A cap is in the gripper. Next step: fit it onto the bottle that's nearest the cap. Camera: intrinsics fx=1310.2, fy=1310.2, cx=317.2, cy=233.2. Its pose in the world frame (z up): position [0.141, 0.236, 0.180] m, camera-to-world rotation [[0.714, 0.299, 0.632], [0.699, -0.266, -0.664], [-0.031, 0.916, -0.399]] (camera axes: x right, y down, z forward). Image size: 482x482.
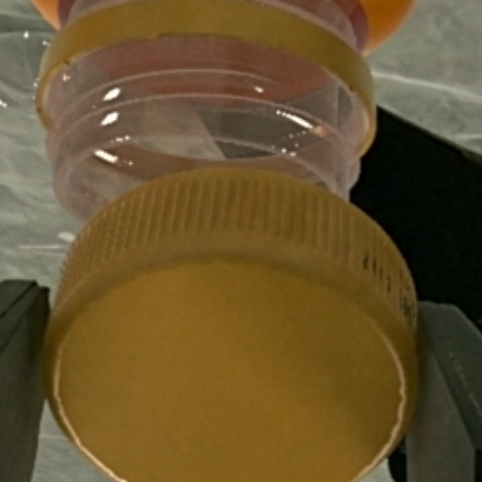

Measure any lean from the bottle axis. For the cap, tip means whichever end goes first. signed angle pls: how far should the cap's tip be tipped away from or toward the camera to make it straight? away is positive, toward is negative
-29°
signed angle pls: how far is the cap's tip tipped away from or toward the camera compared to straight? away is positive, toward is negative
+29°
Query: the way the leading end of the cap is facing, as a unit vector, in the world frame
[0.33, -0.35, -0.87]
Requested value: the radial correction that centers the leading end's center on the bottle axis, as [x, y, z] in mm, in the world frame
[-3.7, -3.4, 0.0]
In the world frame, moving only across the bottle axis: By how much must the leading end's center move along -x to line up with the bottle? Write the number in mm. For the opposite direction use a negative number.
3.7
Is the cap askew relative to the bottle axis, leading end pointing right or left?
Right
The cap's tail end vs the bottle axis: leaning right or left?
Left
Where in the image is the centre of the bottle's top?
(200, 202)
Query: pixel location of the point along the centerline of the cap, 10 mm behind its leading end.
(230, 376)
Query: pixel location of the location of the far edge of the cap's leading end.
(223, 439)
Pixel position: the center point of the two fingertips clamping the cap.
(238, 286)
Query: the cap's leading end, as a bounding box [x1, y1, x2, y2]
[57, 166, 416, 440]
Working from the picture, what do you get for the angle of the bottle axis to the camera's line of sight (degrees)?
65
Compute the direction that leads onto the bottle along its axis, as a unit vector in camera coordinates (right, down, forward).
[0.03, -0.92, 0.40]
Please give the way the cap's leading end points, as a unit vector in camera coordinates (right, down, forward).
[0.02, -0.61, 0.79]
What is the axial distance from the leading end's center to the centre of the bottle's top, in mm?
13.7
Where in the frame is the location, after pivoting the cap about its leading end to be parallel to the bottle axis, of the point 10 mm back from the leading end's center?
(231, 401)
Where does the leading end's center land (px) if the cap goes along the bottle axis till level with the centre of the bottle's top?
(243, 204)
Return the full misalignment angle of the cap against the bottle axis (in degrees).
29
